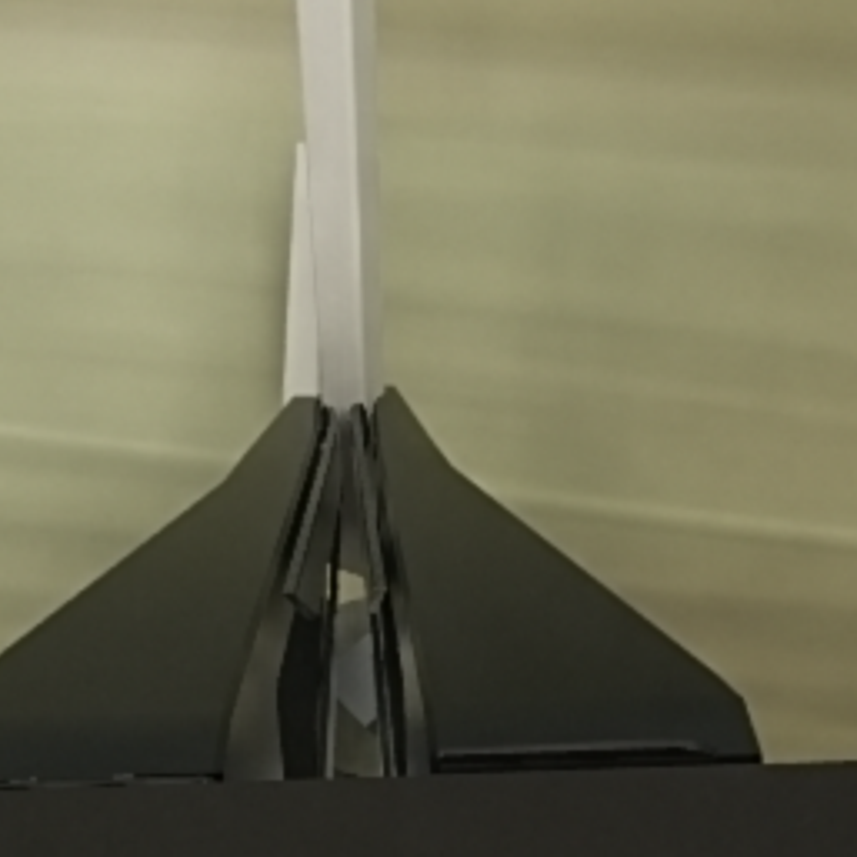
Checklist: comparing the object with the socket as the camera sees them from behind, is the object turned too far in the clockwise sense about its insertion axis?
No
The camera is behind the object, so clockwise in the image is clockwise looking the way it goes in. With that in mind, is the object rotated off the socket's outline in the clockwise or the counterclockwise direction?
It's rotated off in the counterclockwise direction.
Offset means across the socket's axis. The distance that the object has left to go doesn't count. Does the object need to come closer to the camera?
Yes.
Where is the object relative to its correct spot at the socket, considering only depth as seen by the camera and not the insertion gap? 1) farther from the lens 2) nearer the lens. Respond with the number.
1
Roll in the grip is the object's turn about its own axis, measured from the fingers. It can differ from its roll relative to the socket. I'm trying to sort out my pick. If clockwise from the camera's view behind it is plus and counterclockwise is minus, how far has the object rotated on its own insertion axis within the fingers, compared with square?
28°
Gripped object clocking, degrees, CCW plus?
-28°
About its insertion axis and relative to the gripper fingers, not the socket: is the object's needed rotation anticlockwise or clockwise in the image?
anticlockwise
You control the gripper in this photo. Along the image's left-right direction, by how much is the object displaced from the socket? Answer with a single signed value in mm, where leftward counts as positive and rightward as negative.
+2 mm
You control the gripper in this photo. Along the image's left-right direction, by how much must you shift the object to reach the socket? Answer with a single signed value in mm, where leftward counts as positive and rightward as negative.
-2 mm
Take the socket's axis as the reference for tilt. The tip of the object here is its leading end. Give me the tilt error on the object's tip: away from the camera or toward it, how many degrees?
Toward the camera, 14°
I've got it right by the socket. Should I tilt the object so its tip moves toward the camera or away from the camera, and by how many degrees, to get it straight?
Tip away from the camera, 14°
